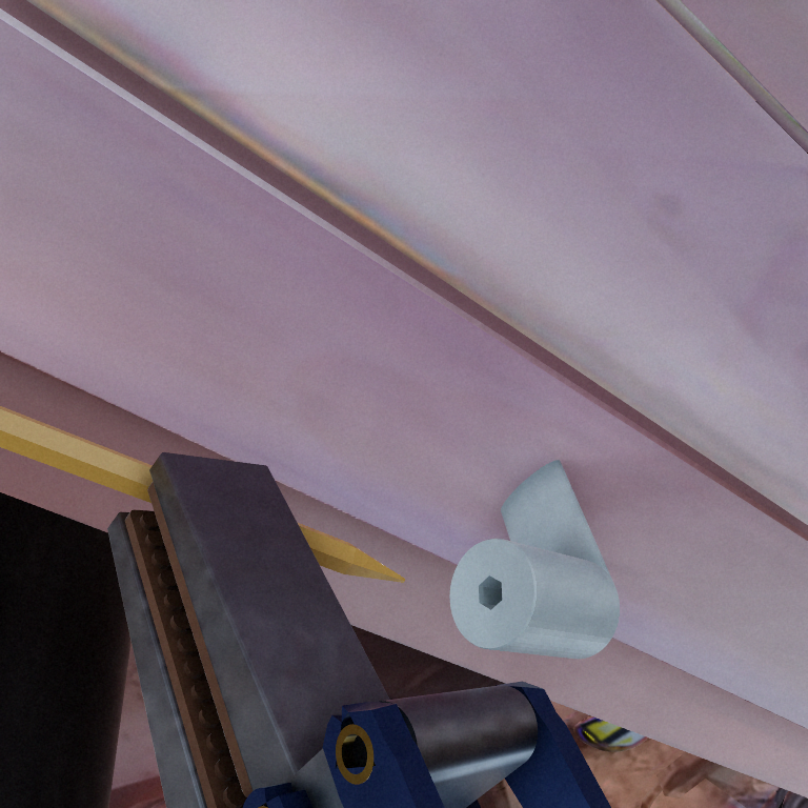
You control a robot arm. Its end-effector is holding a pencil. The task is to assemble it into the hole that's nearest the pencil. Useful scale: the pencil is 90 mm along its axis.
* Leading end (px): [403, 580]
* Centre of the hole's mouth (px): [490, 592]
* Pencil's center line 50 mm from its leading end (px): [176, 493]
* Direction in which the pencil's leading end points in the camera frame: [0.79, 0.40, 0.46]
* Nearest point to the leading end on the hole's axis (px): [418, 579]
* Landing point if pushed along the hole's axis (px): [475, 592]

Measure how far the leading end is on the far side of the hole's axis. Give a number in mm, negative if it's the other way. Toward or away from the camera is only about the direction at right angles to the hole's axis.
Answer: 4.0

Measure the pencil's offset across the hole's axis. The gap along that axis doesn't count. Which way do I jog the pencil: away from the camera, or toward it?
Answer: toward

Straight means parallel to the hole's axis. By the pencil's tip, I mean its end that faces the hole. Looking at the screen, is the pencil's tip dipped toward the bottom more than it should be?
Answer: Yes

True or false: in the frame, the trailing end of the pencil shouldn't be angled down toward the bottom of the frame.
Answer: False

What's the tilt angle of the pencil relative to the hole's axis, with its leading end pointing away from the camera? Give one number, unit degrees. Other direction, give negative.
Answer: -13

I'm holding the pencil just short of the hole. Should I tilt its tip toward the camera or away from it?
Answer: Away from the camera.
